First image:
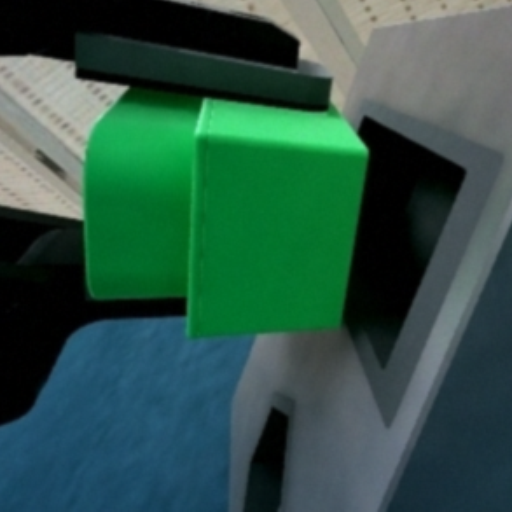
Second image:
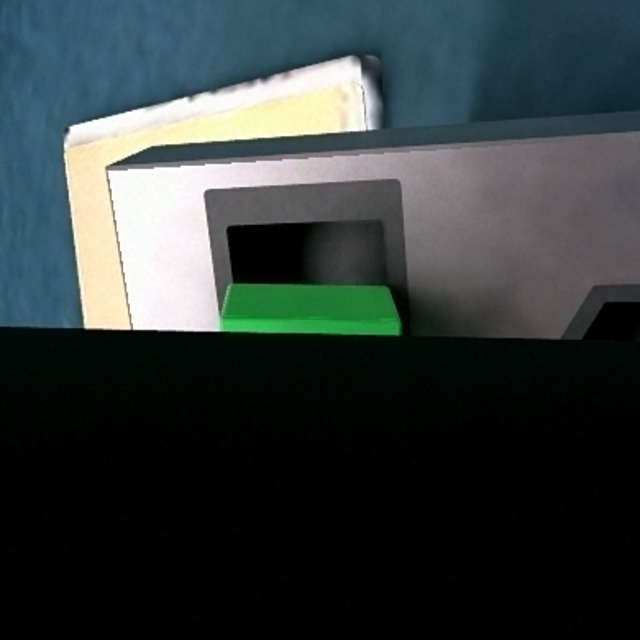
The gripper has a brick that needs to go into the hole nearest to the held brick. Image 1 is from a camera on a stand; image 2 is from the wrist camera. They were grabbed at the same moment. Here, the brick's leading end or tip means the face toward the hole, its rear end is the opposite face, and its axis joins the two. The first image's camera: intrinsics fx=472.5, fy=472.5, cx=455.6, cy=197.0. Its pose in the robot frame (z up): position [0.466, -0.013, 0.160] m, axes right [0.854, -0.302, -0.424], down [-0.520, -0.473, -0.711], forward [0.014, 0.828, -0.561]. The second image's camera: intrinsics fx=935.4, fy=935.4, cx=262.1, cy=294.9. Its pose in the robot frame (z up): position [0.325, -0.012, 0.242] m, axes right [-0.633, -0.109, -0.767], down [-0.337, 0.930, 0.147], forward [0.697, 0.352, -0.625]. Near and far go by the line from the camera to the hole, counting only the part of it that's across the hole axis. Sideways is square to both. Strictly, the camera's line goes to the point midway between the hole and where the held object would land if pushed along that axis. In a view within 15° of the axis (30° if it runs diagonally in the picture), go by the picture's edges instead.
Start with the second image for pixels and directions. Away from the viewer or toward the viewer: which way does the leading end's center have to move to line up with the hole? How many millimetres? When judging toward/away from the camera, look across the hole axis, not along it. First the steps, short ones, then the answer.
The second image: leading end at [305, 432], hole at [317, 370]
The first image: leading end at [322, 176], hole at [371, 208]
Let g be the gap along the axis, d the offset away from the second image's camera, and s the offset to the right in the second image
s ≈ 4.0 mm
In the second image it looks 12.4 mm out along the axis: 0.44 g + 0.9 d - 0.02 s = 12.4
In the first image it looks 11.8 mm out along the axis: 0.95 g + 0.23 d + 0.22 s = 11.8
Solving: g = 9.2 mm, d = 9.4 mm
Final answer: 9.4 mm toward
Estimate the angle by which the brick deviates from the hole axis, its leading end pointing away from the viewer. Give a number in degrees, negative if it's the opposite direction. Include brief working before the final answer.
Leading end at [305, 432]
10 mm back along its center line: [305, 454]
If it were straight, that would be at [293, 455]
The difference has a component of 6.0 px toward the viewer
At about 4.37 px/mm, that's 6.0 / 4.37 = 1.4 mm
Its rear end leans asin(1.4 / 10) = 8° that way, so its leading end points away from the viewer
Final answer: 8
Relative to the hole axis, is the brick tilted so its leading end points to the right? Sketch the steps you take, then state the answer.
Leading end at [305, 432]
10 mm back along its center line: [305, 454]
If it were straight, that would be at [293, 455]
The difference has a component of 10.1 px to the right
At about 5.1 px/mm, that's 10.1 / 5.1 = 2.0 mm
Its rear end leans asin(2.0 / 10) = 12° that way, so its leading end points to the left
Final answer: No
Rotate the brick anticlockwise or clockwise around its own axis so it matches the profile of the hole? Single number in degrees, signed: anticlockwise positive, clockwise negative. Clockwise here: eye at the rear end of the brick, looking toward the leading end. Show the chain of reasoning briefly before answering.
Across its leading end, its midline runs from [228, 430] to [382, 434]
Matched to the hole, that would run from [228, 439] to [382, 426]
So it's rolled about 7° clockwise
Final answer: 7
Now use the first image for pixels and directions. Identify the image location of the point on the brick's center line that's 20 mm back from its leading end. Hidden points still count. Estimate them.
[218, 169]
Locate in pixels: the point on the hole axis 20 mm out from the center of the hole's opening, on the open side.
[272, 178]
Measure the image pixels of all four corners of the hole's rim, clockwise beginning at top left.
[364, 114], [467, 170], [383, 372], [320, 229]
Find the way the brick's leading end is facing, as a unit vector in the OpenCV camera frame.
[0.90, 0.06, 0.44]
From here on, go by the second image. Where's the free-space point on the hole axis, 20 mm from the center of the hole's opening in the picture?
[294, 410]
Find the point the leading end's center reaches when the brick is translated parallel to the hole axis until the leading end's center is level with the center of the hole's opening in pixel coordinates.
[314, 413]
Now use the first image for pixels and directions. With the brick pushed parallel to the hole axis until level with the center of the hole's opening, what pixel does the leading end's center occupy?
[362, 189]
